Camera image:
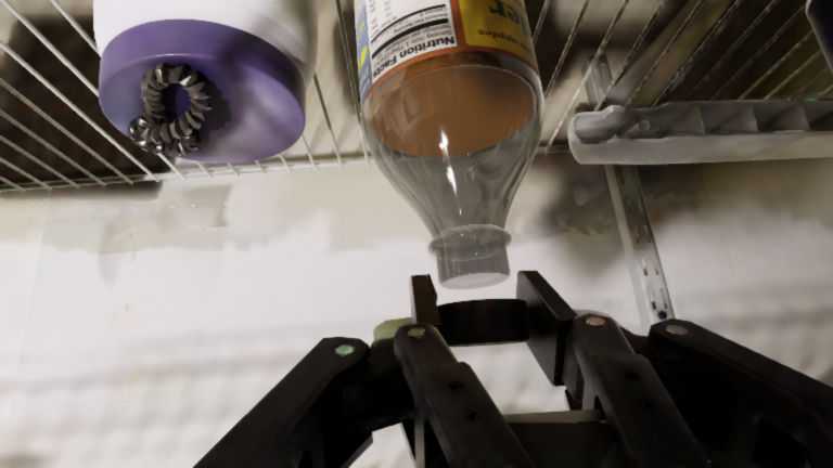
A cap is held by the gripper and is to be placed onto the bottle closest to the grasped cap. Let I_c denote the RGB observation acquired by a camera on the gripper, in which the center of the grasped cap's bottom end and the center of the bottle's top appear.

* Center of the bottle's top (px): (474, 282)
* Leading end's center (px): (479, 304)
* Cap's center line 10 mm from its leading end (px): (482, 335)
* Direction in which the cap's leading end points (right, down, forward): [-0.06, -0.96, 0.26]
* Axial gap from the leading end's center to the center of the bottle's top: 8.6 mm
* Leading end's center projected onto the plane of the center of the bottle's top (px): (476, 279)
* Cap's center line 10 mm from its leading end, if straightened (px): (483, 335)

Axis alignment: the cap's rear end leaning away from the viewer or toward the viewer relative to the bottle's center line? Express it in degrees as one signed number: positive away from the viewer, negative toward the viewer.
+4

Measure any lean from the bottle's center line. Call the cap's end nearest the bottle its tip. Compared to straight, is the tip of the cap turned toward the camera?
Yes

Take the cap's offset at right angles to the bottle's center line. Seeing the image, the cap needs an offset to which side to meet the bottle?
The left

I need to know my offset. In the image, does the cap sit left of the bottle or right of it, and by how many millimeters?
Right of it, 0.9 mm

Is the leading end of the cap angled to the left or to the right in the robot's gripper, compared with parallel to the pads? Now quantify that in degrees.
0°
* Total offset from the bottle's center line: 3.6 mm
